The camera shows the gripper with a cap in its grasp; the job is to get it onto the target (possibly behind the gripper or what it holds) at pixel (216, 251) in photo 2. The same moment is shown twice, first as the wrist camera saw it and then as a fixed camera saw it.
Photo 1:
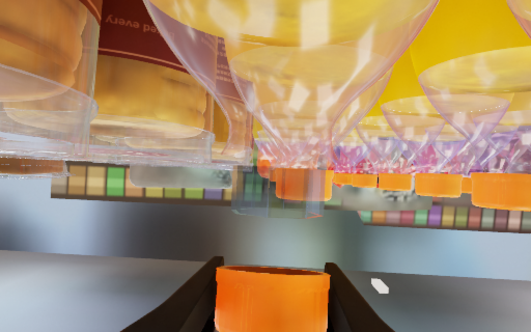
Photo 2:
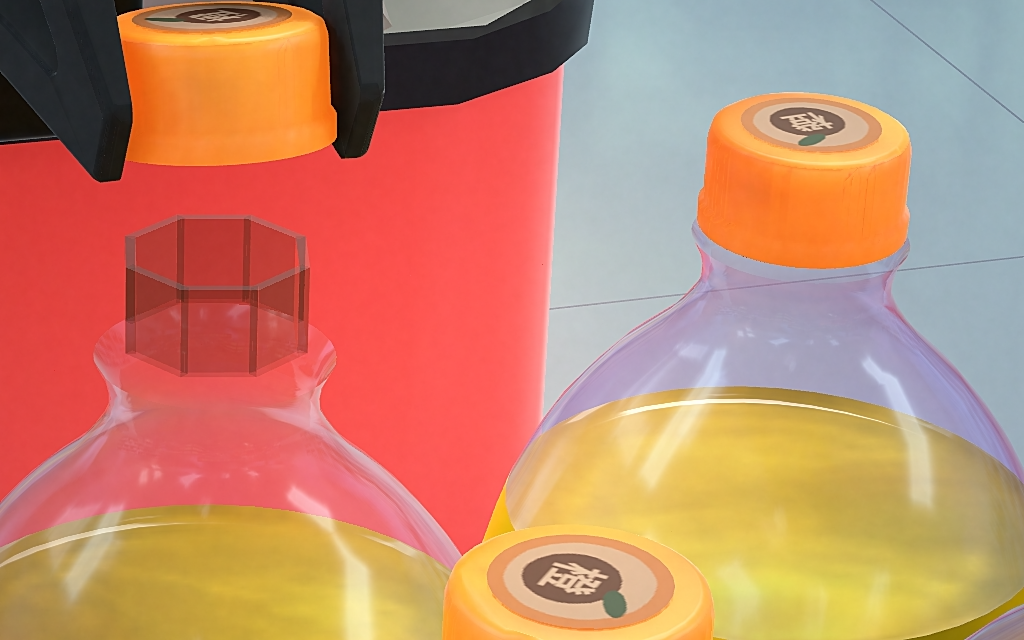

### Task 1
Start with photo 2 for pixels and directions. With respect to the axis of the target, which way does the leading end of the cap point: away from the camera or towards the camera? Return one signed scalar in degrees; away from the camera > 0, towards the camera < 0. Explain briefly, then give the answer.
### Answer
If it were straight, the cap would be seen about 67° from end-on
It's seen about 78° from end-on
Its rear end leans 78 - 67 = 11° away from the camera, so its leading end points towards the camera
=> -11
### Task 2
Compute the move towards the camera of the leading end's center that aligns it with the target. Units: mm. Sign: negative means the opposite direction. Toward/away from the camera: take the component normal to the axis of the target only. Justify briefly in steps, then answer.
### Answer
Photo 2: leading end at (217, 139), target at (216, 251)
Photo 1: leading end at (273, 270), target at (276, 212)
Let g be the gap along the axis, d the offset away from photo 2's camera, and s the offset to the right in photo 2
s ≈ -0.2 mm
In photo 2 it looks 14.8 mm out along the axis: 0.91 g + 0.41 d = 14.8
In photo 1 it looks 15.9 mm out along the axis: 0.99 g + 0.1 d - 0.03 s = 15.9
Solving: g = 16.0 mm, d = 0.6 mm
=> 0.6
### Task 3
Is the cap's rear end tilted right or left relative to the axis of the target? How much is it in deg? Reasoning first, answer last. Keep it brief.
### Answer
Leading end at (217, 139)
10 mm back along its center line: (214, 65)
If it were straight, that would be at (218, 69)
The difference has a component of 4.5 px left
At about 7.66 px/mm, that's 4.5 / 7.66 = 0.6 mm
Its rear end leans asin(0.6 / 10) = 3° that way, so its leading end points right
=> left, 3°
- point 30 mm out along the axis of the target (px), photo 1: (270, 320)
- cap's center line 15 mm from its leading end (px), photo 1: (270, 327)
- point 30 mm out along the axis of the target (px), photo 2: (220, 41)
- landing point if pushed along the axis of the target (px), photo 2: (215, 249)
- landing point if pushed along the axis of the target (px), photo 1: (276, 212)
